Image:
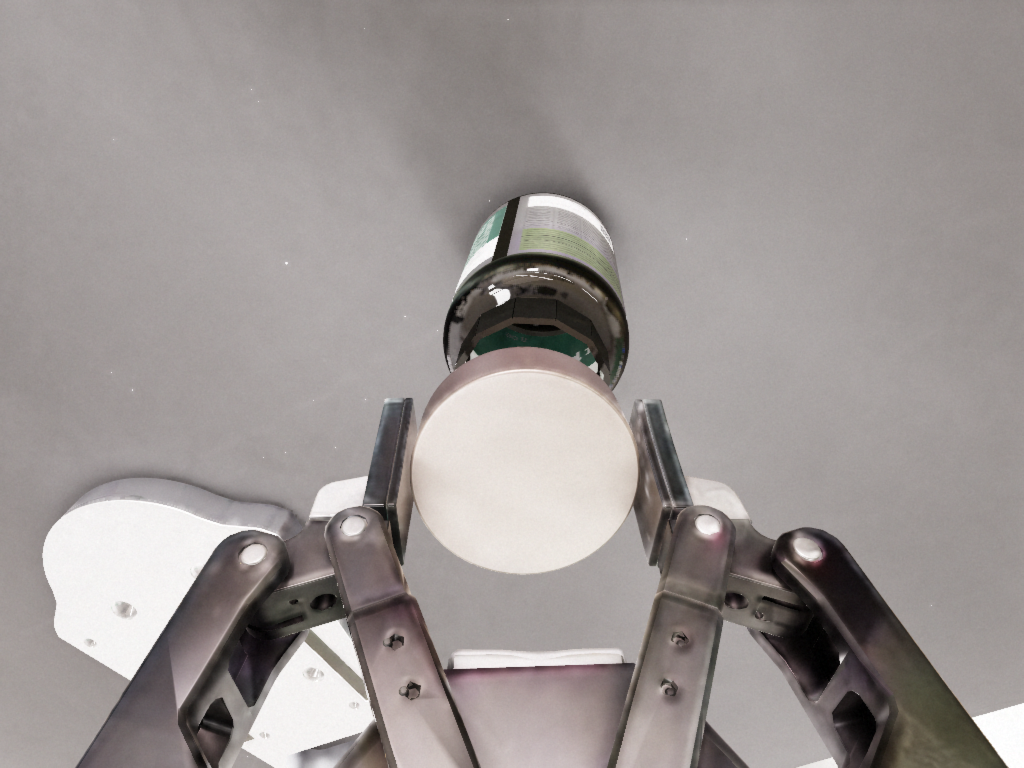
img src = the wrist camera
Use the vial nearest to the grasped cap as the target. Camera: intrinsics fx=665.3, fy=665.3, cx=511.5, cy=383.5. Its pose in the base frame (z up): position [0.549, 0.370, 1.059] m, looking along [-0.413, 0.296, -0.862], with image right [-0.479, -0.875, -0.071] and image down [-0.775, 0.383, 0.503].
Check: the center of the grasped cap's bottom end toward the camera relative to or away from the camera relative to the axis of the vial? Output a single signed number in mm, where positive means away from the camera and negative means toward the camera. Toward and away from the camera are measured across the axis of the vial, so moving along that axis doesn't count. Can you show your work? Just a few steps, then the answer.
Leading end at (522, 445), vial at (531, 388)
Gap along the axis ≈ 32.8 mm
Pushed straight on, it lands at (528, 382)
Its miss has a component of 5.1 px toward the camera
Scale that way ≈ 2.84 px/mm
Offset = 5.1 / 2.84 = 1.8 mm
Final answer: -1.8
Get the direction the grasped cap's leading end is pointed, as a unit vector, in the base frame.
[-0.11, 0.16, -0.98]
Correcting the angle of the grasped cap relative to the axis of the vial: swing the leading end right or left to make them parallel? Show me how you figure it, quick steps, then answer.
Leading end at (522, 445)
10 mm back along its center line: (524, 463)
If it were straight, that would be at (520, 469)
The difference has a component of 3.1 px right
At about 4.04 px/mm, that's 3.1 / 4.04 = 0.8 mm
Its tail end leans asin(0.8 / 10) = 5° that way, so its leading end points left
Final answer: Right
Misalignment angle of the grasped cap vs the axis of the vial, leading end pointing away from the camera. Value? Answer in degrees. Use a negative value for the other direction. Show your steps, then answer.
If it were straight, the grasped cap would be seen about 36° from end-on
It's seen about 26° from end-on
Its tail end leans 36 - 26 = 10° toward the camera, so its leading end points away from the camera
Final answer: 10
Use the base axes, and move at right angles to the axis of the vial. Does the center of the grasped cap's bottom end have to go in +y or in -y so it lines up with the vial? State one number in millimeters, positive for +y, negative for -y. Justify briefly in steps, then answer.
Move right ≈ 1.0 mm, along [-0.54, -0.84, 0.00]
Move away from the camera ≈ 1.8 mm, along [-0.84, 0.54, 0.00]
y: 1.0 × -0.84 + 1.8 × 0.54 = 0.1 mm
Final answer: 0.1
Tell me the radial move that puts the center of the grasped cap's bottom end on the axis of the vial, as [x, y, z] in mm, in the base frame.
[-2.0, 0.2, 0.0]
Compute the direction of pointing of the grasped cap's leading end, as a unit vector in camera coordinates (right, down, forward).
[-0.02, -0.35, 0.94]
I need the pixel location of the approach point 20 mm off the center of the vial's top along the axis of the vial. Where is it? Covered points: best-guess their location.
(528, 424)
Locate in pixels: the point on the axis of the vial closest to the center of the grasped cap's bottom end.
(525, 451)
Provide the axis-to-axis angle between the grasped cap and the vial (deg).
11°
